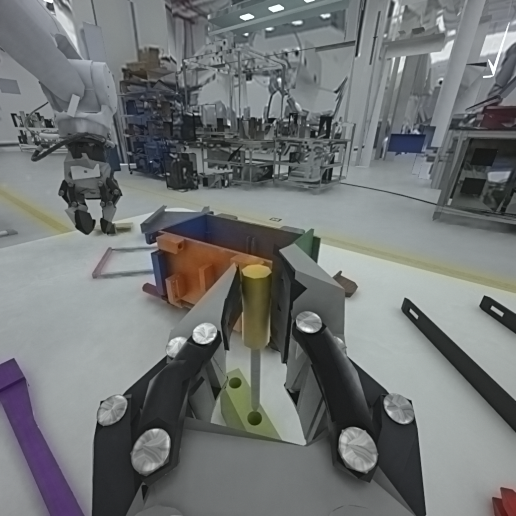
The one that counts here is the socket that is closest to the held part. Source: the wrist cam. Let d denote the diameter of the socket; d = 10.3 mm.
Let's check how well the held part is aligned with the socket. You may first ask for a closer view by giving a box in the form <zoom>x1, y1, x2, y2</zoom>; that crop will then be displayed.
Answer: <zoom>200, 360, 300, 460</zoom>
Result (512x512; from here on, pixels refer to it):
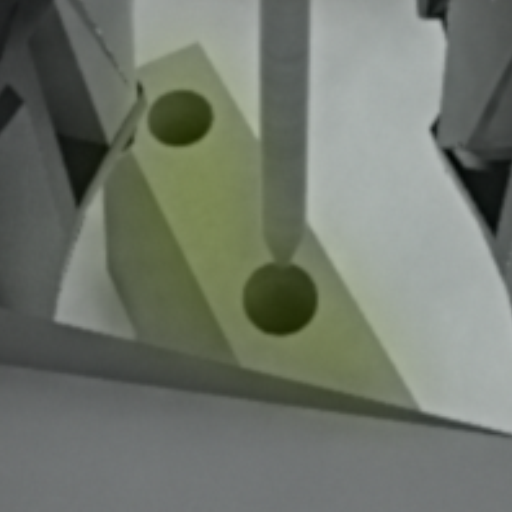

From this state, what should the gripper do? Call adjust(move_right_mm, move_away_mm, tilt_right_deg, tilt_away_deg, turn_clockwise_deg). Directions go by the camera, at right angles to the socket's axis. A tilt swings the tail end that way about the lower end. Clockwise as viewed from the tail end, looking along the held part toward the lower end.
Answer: adjust(-0.1, 3.7, 1, -1, 0)
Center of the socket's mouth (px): [280, 297]
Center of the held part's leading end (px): [282, 262]
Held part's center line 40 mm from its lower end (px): [284, 34]
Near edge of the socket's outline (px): [278, 336]
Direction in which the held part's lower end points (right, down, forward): [-0.01, 0.91, 0.42]
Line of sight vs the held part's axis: 35 degrees
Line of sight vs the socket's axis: 33 degrees
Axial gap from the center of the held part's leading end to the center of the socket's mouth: 13.2 mm
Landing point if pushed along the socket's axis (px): [280, 325]
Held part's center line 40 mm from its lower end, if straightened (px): [290, 39]
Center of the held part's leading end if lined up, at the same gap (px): [282, 234]
